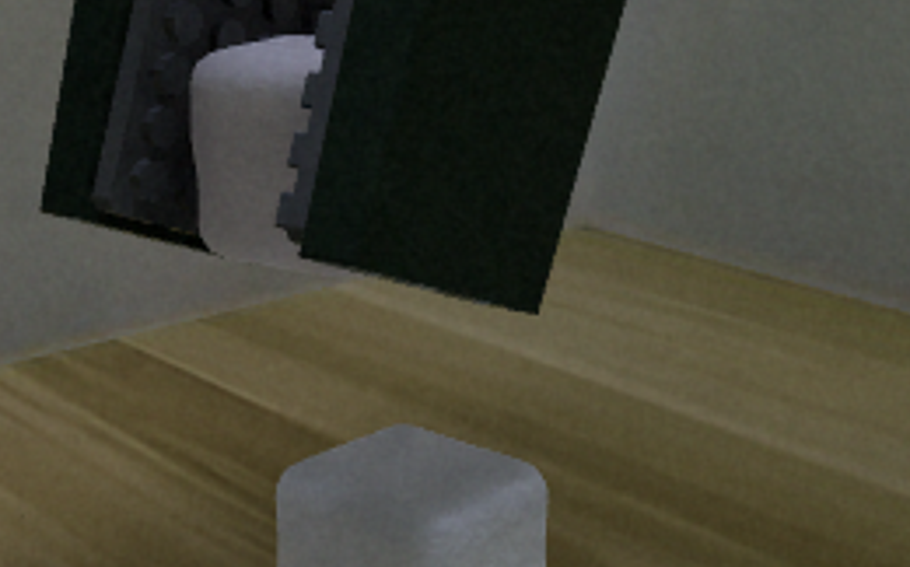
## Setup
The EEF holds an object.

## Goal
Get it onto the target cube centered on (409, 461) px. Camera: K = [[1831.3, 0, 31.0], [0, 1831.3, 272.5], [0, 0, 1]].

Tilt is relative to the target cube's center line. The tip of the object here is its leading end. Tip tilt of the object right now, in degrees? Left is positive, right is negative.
-1.6°
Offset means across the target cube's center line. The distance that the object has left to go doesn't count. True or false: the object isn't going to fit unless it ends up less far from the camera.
True
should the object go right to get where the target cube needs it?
yes
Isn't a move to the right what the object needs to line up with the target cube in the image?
Yes
